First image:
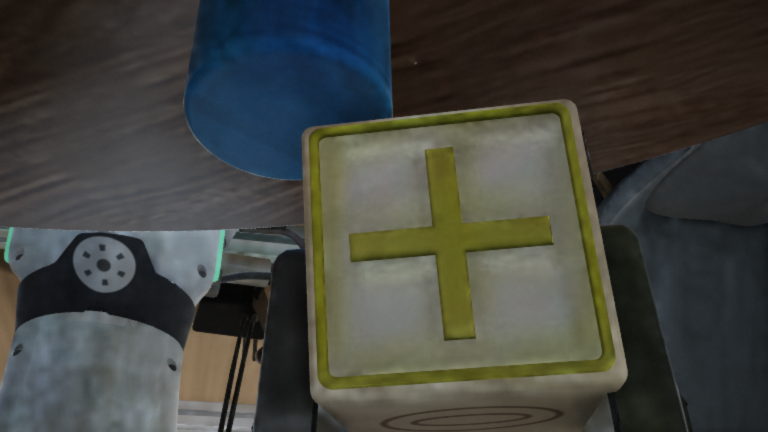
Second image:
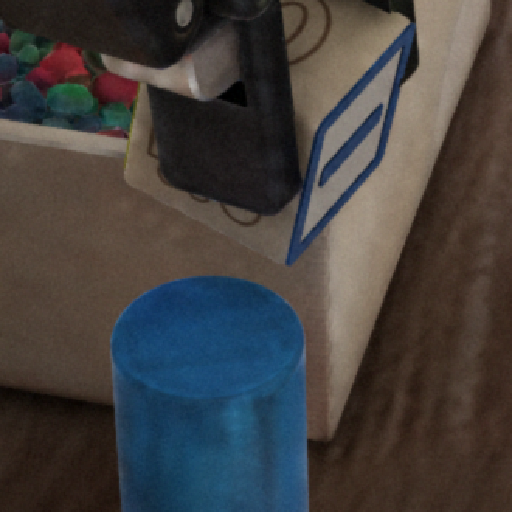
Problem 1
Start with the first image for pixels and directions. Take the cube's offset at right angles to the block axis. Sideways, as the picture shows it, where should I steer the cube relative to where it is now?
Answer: Further left

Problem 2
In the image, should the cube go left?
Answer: Yes

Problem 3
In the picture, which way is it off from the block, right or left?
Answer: right

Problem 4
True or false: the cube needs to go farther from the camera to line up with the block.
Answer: True

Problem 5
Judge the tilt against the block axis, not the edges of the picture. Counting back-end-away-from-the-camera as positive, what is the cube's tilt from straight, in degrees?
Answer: 9 degrees
